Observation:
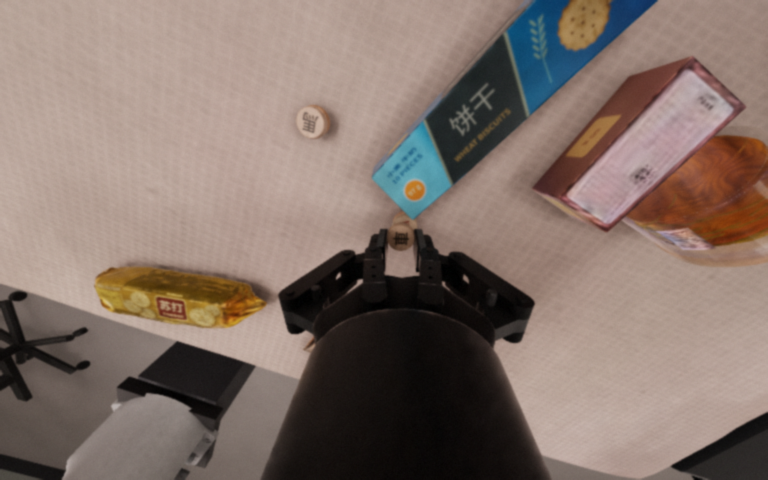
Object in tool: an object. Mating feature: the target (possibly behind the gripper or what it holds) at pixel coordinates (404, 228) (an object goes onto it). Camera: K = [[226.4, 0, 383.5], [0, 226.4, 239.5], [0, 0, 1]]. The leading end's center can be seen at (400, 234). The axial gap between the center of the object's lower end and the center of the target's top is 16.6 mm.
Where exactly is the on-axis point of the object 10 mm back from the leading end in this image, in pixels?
(400, 238)
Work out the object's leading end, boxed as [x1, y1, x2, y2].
[387, 221, 414, 246]
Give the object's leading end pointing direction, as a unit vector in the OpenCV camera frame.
[0.06, -0.37, 0.93]
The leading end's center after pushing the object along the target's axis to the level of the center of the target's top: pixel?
(400, 228)
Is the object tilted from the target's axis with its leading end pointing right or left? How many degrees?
1° left
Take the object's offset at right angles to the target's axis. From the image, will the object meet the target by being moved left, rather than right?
No
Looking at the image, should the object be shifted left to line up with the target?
No
